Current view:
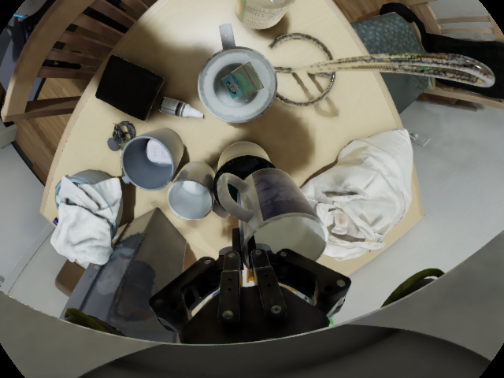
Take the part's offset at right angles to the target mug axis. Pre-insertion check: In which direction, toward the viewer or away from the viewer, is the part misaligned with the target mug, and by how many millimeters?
Toward the viewer, 13 mm
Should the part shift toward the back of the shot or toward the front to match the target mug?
Toward the back
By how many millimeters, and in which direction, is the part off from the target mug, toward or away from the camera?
13 mm toward the camera
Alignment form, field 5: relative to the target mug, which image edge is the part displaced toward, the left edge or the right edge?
Right edge
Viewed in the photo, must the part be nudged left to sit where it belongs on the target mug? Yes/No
Yes
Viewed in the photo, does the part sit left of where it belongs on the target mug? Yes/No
No
